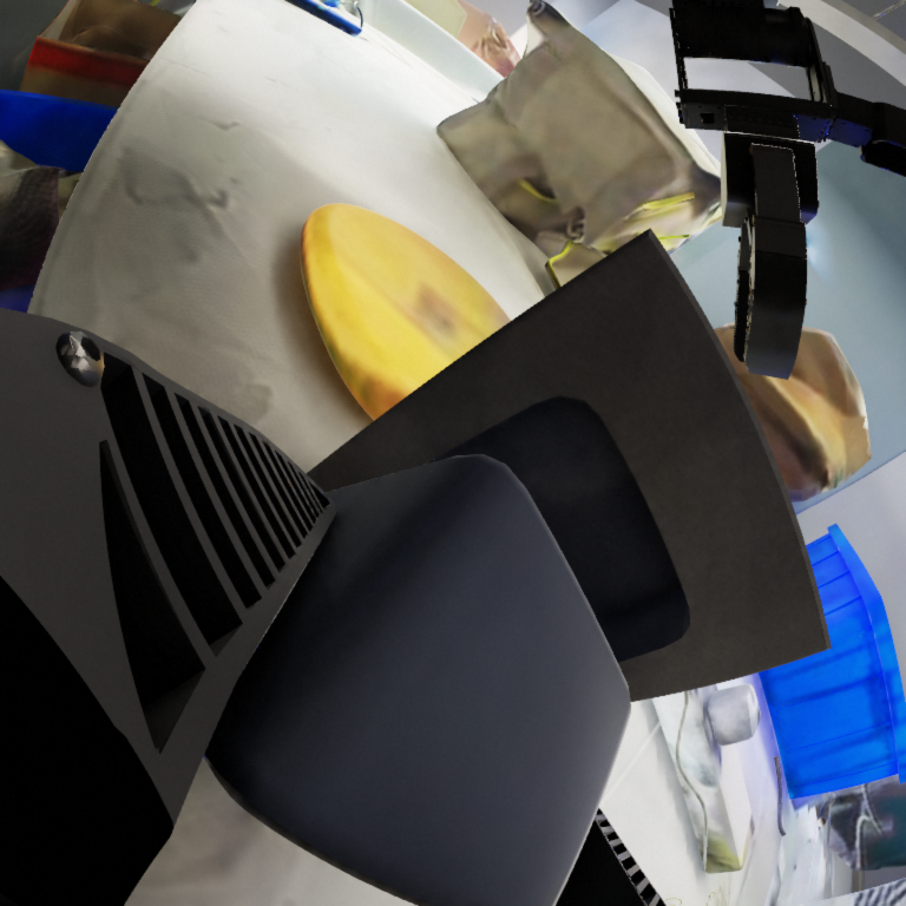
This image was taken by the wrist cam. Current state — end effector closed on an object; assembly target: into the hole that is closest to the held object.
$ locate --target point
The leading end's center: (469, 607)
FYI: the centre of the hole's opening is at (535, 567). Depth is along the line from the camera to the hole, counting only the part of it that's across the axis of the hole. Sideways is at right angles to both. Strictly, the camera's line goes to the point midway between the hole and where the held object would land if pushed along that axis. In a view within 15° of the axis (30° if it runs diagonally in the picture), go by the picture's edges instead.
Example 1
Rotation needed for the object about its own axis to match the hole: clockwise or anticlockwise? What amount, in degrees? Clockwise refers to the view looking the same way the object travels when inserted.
7° anticlockwise
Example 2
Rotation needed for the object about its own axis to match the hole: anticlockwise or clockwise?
anticlockwise
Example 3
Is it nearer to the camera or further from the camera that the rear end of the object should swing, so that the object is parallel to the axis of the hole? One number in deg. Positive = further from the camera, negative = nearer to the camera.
-14
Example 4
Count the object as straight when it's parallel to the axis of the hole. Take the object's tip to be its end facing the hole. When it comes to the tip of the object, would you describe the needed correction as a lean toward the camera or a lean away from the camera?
Away
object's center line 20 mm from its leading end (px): (410, 692)
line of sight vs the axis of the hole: 38°
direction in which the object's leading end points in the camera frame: [0.51, -0.53, 0.68]
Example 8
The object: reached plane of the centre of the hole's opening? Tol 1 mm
no
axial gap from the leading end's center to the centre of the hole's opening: 22 mm
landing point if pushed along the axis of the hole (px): (514, 551)
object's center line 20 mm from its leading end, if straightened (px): (411, 678)
